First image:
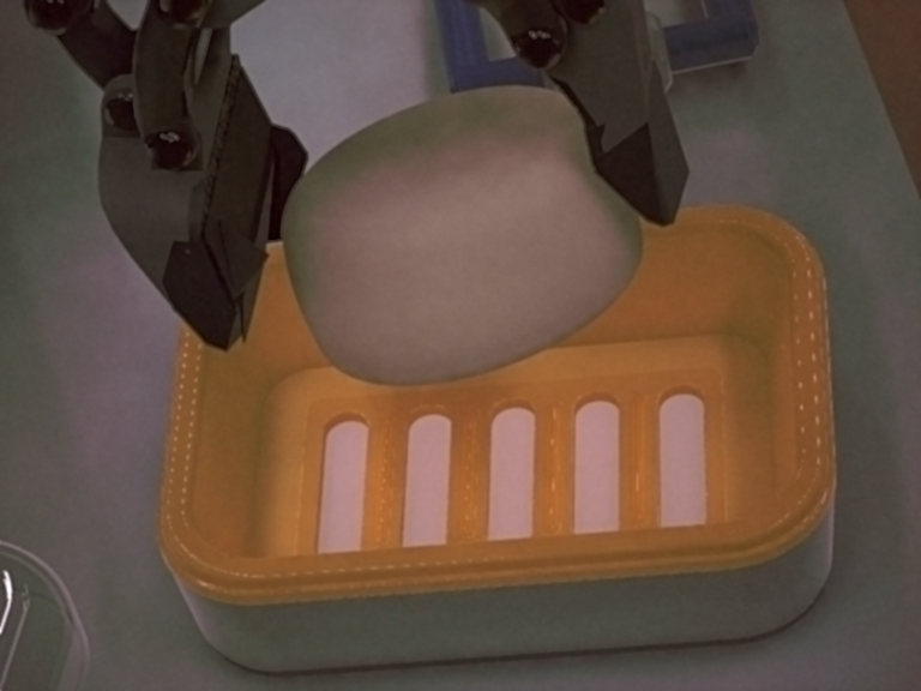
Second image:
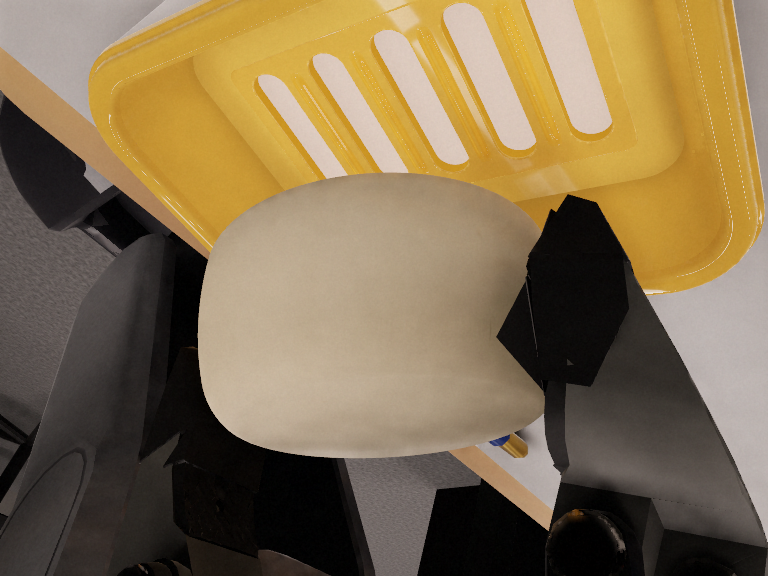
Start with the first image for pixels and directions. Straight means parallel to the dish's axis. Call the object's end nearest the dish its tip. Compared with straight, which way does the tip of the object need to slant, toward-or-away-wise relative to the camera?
Away from the camera
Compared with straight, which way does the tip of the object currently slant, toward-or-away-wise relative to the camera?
Toward the camera
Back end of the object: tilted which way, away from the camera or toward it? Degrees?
Away from the camera, 19°
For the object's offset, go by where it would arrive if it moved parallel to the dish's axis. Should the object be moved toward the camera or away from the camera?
toward the camera
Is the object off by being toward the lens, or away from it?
Away from the lens, 4 mm.
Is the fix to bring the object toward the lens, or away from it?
Toward the lens, 4 mm.
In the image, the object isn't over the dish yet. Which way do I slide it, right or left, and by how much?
Left, 2 mm
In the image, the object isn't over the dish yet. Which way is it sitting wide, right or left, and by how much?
Right, 2 mm
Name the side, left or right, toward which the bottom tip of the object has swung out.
right
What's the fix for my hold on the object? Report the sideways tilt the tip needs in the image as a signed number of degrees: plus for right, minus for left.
-8°
